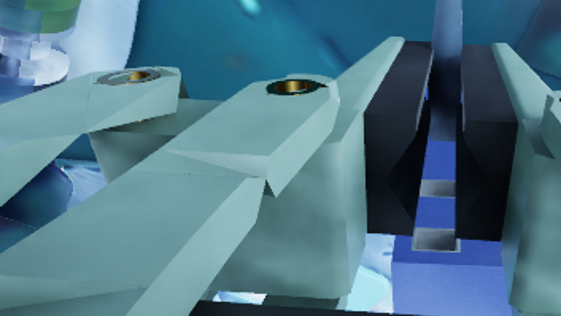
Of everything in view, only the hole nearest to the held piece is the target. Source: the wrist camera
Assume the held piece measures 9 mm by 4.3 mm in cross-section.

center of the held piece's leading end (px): [442, 137]
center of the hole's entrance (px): [437, 188]
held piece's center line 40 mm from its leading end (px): [448, 5]
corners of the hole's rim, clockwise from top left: [420, 180], [455, 181], [455, 196], [418, 195]
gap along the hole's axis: 22.8 mm
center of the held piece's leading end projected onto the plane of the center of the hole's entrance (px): [439, 193]

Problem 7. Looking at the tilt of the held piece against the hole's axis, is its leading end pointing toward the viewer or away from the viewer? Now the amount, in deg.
away, 5°

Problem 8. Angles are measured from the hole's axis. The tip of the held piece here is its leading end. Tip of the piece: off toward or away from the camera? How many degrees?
Away, 5°

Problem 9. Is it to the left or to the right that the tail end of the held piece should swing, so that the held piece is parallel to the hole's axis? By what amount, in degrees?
0°

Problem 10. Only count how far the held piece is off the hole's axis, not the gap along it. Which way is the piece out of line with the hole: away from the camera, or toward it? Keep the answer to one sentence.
It is out of line toward the camera.

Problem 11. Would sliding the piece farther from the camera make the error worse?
No
